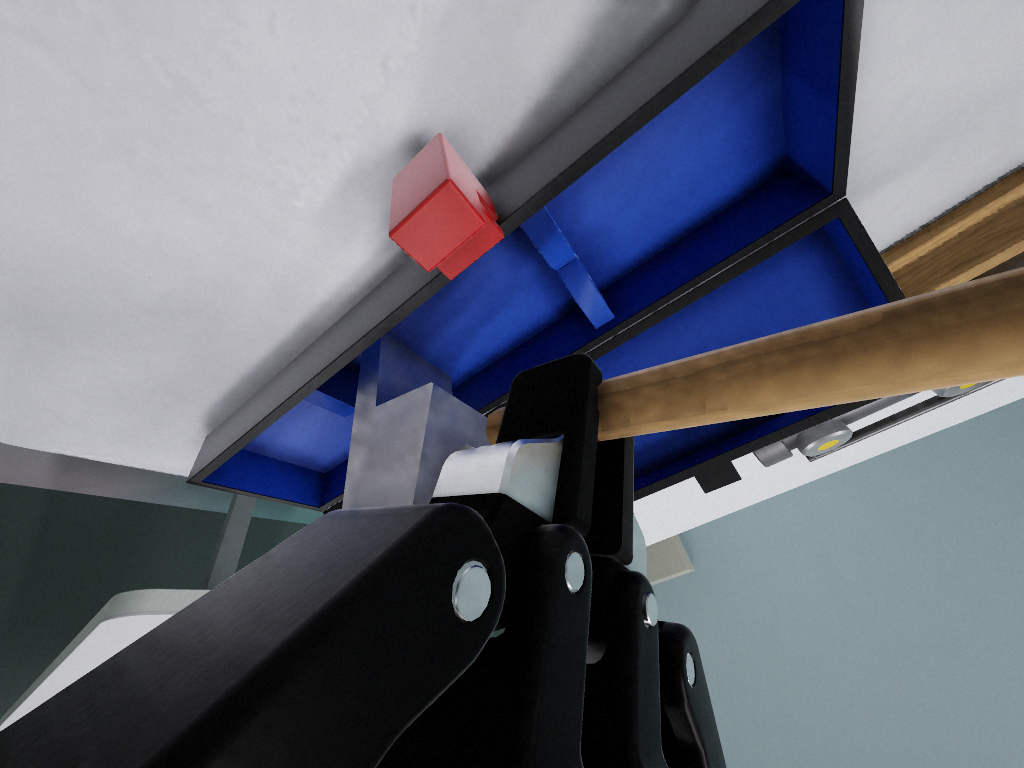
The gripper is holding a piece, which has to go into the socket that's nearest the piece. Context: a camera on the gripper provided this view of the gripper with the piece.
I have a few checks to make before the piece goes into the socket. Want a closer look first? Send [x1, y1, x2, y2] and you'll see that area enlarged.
[430, 370, 580, 520]
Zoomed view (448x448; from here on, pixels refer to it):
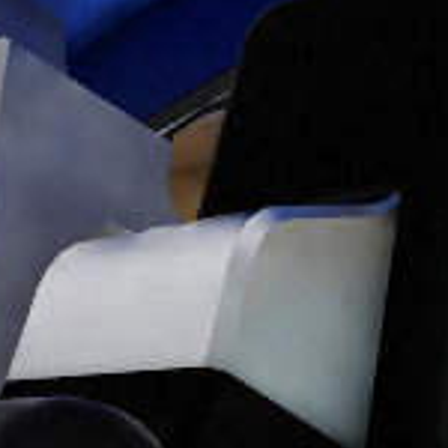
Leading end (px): (208, 185)
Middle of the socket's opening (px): (122, 294)
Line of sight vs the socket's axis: 50.5°
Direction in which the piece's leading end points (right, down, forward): [-0.75, 0.24, 0.61]
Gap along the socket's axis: 12.7 mm
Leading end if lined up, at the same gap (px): (229, 267)

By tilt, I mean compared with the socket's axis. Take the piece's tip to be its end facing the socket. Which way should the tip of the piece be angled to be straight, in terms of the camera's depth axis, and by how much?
Toward the camera, 8.0°

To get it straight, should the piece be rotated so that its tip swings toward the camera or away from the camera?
Toward the camera

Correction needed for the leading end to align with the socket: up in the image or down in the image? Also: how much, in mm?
Down, 7.5 mm

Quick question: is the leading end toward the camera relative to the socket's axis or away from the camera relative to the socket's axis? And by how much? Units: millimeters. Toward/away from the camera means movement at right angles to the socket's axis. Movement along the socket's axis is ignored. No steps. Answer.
Away, 0.2 mm

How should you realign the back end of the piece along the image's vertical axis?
Tilt it up

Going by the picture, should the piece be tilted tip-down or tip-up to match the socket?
tip-down
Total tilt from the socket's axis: 8.9°
